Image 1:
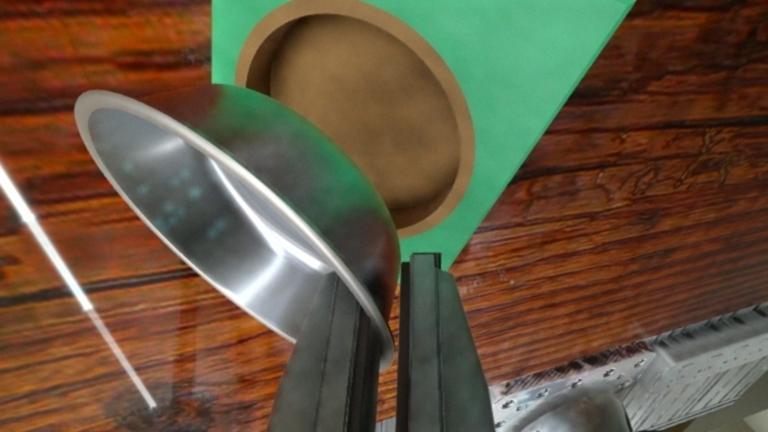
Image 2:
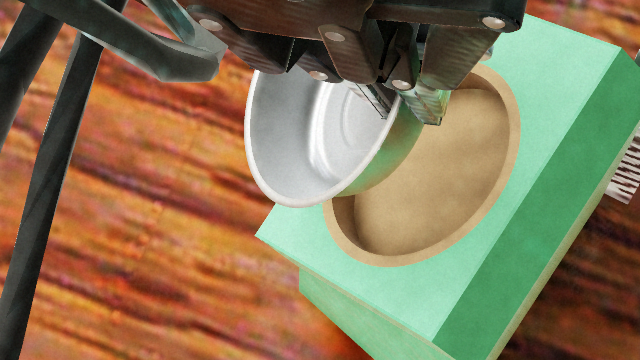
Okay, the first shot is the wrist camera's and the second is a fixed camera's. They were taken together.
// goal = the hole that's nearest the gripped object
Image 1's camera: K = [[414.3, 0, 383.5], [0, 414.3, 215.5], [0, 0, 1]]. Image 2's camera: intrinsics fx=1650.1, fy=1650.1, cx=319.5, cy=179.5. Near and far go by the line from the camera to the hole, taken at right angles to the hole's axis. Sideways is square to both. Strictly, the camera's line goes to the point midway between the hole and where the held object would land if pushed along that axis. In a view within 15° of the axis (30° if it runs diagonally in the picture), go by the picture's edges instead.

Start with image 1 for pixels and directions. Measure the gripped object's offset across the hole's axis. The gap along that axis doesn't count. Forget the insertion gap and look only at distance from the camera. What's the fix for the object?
Move it away from the camera.

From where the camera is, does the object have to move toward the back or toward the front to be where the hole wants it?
back

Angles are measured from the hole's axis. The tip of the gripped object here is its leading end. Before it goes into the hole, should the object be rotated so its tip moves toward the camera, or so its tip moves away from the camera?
It should be rotated so its tip moves away from the camera.

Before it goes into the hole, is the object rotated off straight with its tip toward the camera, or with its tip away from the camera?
It's rotated with its tip toward the camera.

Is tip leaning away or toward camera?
toward
